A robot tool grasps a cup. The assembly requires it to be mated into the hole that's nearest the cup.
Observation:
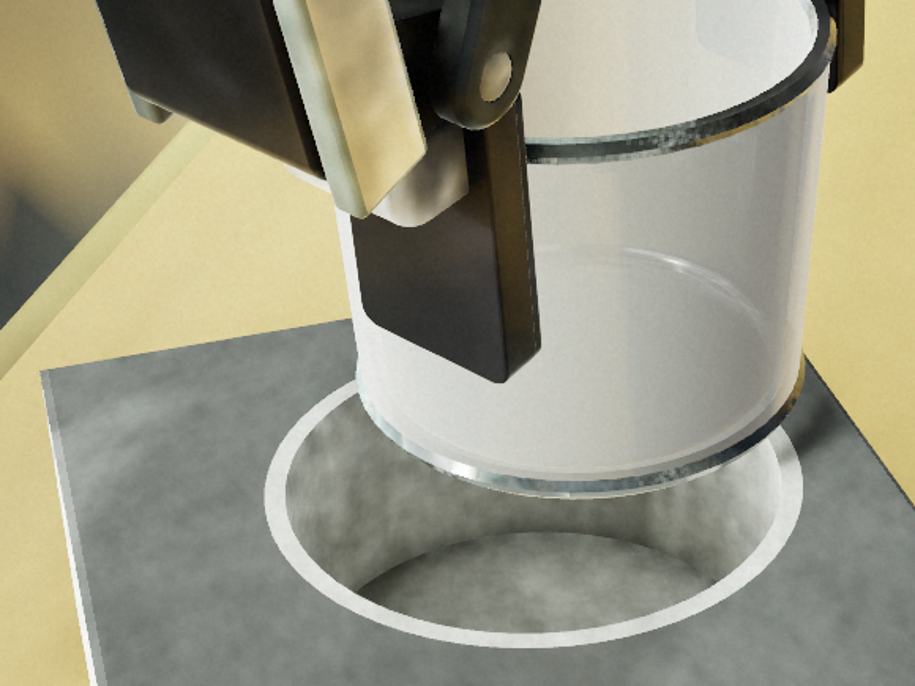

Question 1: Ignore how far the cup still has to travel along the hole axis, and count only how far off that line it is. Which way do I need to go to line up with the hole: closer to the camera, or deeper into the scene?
Closer to the camera.
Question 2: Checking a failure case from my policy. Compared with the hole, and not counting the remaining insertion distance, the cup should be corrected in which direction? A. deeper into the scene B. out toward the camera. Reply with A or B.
B
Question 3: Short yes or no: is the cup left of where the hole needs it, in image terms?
No
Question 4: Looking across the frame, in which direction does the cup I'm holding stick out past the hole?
To the right.
